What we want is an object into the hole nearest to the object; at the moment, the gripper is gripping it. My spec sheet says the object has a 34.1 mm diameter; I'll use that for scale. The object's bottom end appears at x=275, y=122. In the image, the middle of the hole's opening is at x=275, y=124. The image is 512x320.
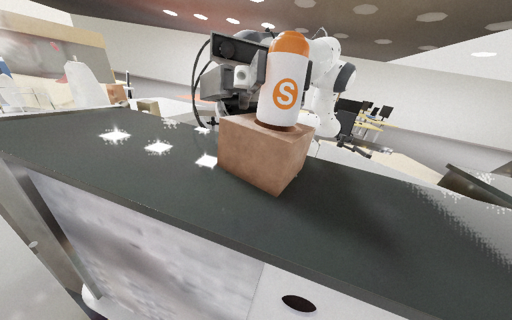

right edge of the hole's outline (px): x=296, y=129
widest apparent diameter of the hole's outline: 43 px
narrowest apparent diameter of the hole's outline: 10 px
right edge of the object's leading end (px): x=294, y=125
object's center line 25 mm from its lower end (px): x=281, y=90
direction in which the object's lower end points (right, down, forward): [-0.13, 0.90, 0.42]
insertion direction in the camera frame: [-0.16, 0.87, 0.46]
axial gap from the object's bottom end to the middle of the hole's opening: 0.003 m
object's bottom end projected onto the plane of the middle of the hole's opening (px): x=274, y=126
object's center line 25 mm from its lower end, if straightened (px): x=282, y=90
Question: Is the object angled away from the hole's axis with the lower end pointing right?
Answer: yes
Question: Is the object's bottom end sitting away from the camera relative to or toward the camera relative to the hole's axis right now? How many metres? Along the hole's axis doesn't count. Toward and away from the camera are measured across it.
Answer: Can't tell exactly from this view: probably between 0.015 m toward and 0.001 m away. I'd look again from closer, or from another side.
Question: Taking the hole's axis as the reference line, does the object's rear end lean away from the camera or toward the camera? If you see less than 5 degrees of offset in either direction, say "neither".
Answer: neither
